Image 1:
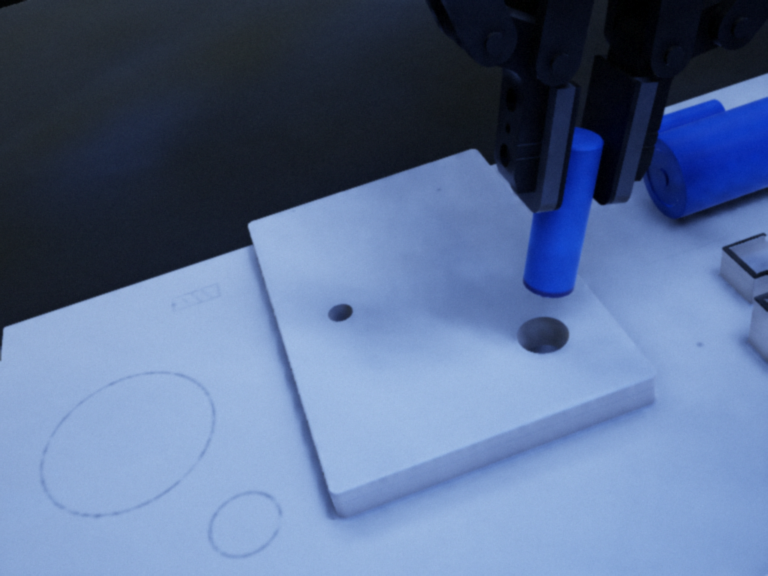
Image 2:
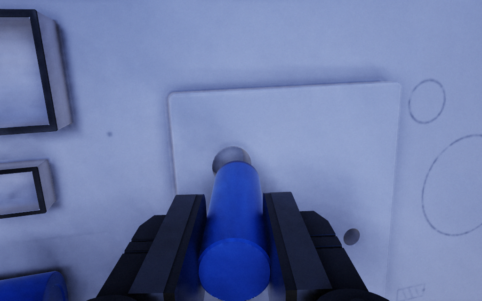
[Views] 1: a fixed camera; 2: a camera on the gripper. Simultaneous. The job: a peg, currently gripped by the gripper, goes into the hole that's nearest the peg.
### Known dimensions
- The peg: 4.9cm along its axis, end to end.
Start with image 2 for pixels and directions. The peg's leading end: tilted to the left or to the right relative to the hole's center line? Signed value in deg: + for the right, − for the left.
+14

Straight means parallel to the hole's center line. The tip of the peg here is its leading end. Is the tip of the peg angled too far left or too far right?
Too far right
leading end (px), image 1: [548, 284]
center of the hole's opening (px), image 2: [232, 166]
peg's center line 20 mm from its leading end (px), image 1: [558, 228]
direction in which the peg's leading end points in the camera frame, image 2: [0.00, -0.29, 0.96]
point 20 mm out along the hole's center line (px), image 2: [244, 180]
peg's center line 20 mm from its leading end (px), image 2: [236, 207]
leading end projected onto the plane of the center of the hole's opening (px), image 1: [551, 332]
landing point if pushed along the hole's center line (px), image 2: [225, 165]
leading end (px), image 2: [237, 181]
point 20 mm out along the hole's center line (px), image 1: [539, 289]

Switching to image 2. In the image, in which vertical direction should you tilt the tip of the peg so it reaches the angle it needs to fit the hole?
Down

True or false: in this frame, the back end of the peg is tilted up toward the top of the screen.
False
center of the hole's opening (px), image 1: [542, 334]
